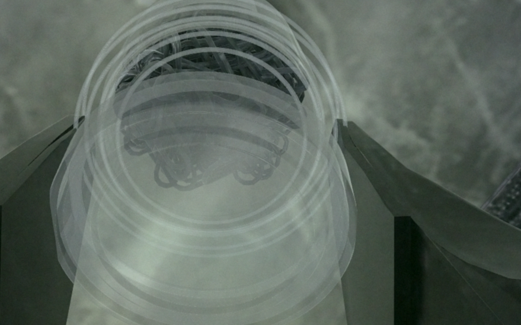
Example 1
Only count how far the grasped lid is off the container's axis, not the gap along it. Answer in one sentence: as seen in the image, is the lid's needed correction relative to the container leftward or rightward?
Its needed correction is rightward.

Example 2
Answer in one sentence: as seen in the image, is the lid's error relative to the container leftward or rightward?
Its error is leftward.

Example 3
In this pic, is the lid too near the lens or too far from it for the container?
Too far

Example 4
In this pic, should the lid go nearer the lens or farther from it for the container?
Nearer

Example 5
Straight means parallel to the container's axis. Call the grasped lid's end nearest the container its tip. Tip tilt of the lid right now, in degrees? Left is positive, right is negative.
-3°

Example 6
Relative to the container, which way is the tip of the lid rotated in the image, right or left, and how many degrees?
Right, 3 degrees

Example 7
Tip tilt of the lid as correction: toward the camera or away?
As correction, the tip should be tilted 10° away from the camera.

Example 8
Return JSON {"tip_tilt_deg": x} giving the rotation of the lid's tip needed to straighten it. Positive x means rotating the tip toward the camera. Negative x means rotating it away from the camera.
{"tip_tilt_deg": -10}
